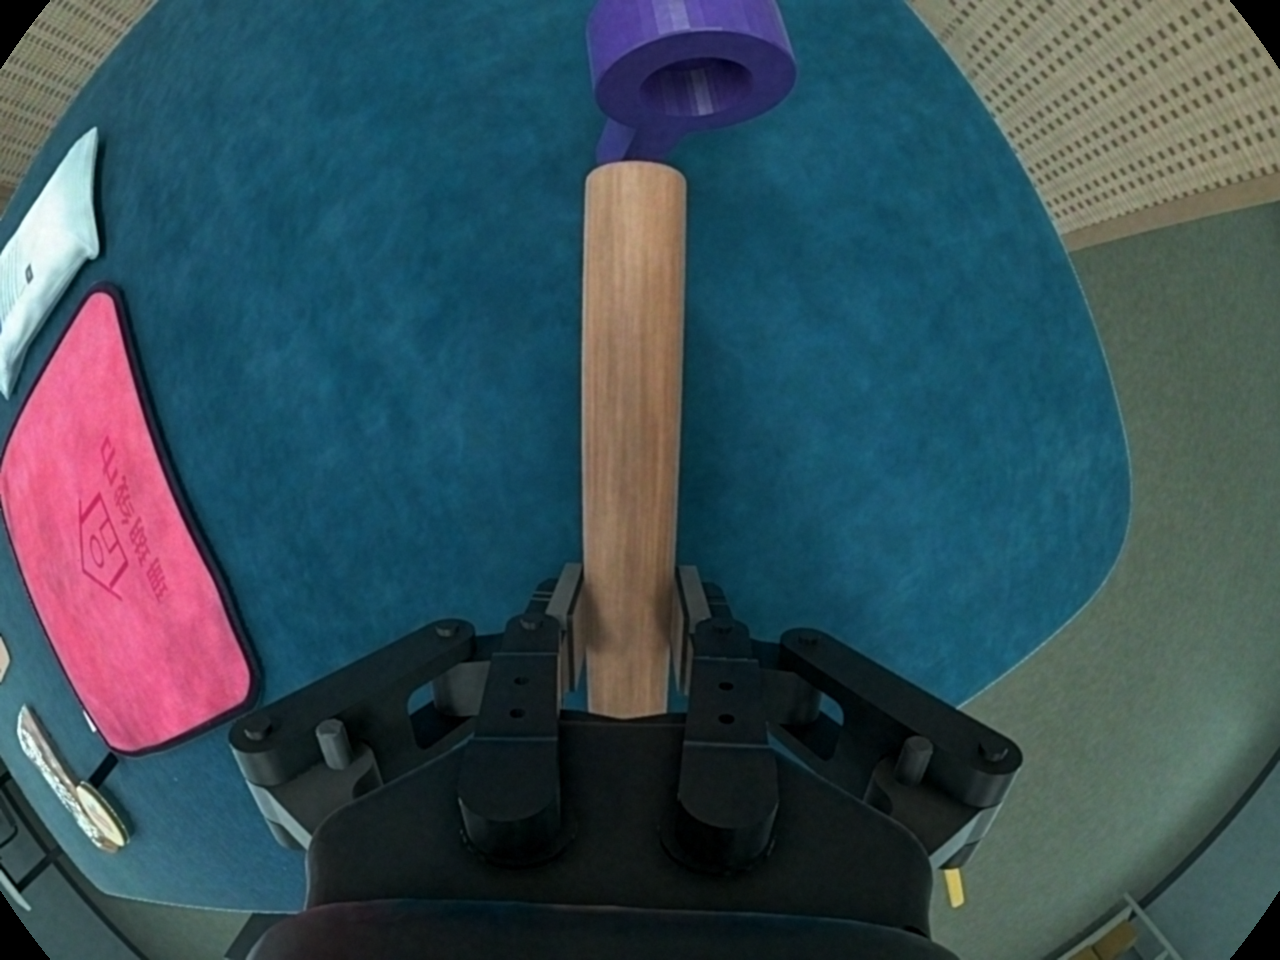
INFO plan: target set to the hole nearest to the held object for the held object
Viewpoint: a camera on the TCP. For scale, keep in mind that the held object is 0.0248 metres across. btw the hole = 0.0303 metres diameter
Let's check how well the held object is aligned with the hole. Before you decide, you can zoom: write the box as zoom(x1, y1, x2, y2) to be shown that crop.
zoom(340, 0, 1000, 660)
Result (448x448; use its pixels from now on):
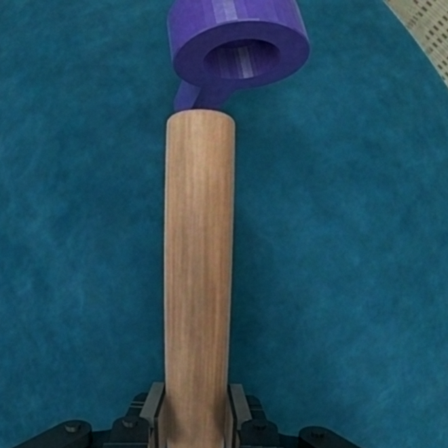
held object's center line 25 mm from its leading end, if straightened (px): [209, 180]
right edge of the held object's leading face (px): [233, 117]

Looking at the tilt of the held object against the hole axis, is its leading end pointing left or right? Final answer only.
right

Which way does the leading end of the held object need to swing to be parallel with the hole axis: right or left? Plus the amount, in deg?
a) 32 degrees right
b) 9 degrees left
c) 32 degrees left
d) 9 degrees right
b
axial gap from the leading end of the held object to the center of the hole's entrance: 23.5 mm
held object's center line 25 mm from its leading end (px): [199, 182]
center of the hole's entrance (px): [242, 60]

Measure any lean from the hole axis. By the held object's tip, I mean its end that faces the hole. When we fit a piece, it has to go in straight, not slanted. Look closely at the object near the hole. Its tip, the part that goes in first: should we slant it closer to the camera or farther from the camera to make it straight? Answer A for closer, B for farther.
B
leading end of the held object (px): [201, 117]
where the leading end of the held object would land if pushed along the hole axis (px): [193, 67]
